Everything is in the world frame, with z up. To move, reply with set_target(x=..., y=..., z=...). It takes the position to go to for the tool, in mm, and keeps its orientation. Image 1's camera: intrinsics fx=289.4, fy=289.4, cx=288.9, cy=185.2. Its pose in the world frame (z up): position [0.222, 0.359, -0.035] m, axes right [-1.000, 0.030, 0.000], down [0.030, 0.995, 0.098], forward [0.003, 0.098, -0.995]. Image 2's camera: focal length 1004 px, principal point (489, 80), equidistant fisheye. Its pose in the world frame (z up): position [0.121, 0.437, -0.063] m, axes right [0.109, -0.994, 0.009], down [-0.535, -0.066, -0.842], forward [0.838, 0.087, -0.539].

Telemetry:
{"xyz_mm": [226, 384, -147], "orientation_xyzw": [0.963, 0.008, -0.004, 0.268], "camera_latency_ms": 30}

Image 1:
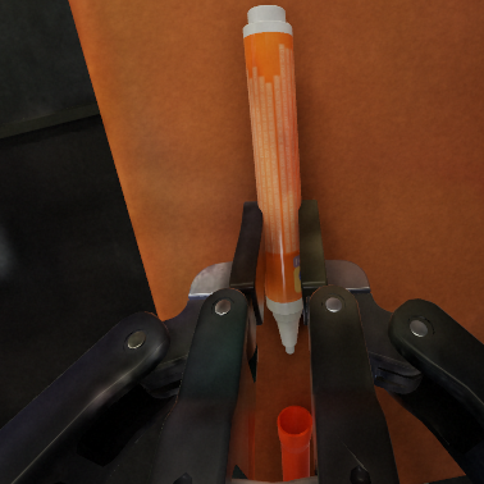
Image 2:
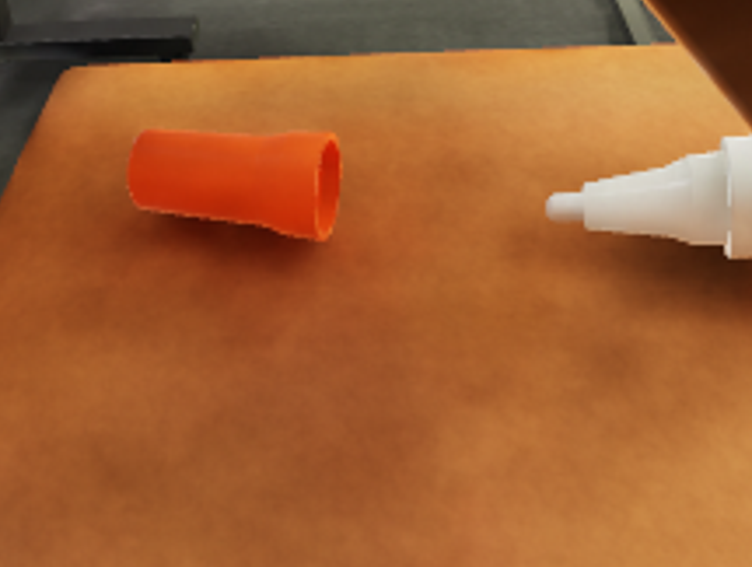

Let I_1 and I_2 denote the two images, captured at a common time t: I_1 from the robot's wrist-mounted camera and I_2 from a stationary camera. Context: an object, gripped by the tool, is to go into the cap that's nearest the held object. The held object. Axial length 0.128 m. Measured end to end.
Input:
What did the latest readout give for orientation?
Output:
[0.963, 0.008, -0.004, 0.268]

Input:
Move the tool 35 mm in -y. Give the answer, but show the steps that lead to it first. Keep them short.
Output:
Now at [226, 384, -147]
Move by [0, -35, 0]
x: 226 + 0 = 226
y: 384 - 35 = 349
z: -147 + 0 = -147
Final answer: set_target(x=226, y=349, z=-147)
